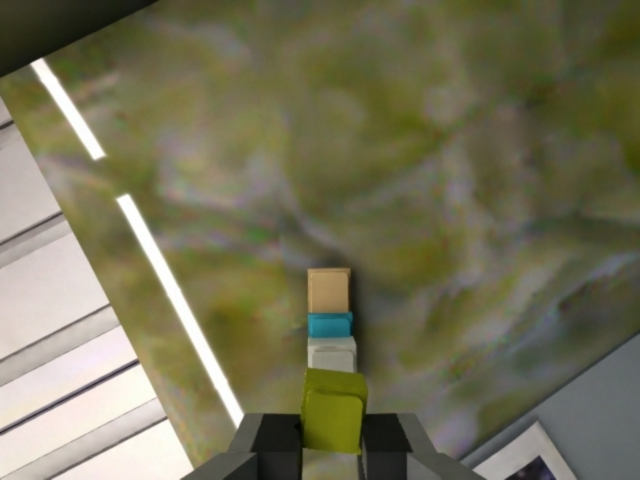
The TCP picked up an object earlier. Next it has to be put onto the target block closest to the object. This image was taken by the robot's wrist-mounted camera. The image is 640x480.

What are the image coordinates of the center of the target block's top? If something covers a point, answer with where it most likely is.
(333, 384)
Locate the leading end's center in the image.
(331, 398)
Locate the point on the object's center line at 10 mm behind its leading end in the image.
(332, 419)
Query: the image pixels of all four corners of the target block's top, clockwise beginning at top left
(310, 351), (354, 350), (355, 418), (312, 419)
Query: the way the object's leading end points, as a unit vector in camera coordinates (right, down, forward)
[0.01, 0.01, 1.00]
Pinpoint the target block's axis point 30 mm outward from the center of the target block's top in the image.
(340, 449)
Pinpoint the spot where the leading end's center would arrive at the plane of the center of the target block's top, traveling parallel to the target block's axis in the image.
(329, 377)
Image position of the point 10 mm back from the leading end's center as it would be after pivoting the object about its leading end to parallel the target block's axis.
(333, 420)
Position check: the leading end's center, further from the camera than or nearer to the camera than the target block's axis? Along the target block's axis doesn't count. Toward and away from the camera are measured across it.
nearer
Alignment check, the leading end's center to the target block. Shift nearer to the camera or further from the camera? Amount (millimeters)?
2.4 mm further
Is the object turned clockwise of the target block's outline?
Yes.
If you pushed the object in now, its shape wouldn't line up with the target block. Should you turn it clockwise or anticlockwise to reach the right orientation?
Turn it anticlockwise.
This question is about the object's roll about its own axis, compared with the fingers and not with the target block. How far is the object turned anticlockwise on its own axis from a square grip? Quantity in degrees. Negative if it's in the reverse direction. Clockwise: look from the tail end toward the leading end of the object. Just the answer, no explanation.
-7
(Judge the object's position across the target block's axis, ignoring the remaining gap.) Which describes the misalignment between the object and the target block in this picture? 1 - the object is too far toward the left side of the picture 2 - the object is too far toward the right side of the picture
1
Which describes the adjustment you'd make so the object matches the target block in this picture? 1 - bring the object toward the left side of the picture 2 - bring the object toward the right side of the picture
2
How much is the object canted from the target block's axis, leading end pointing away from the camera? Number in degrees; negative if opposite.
0
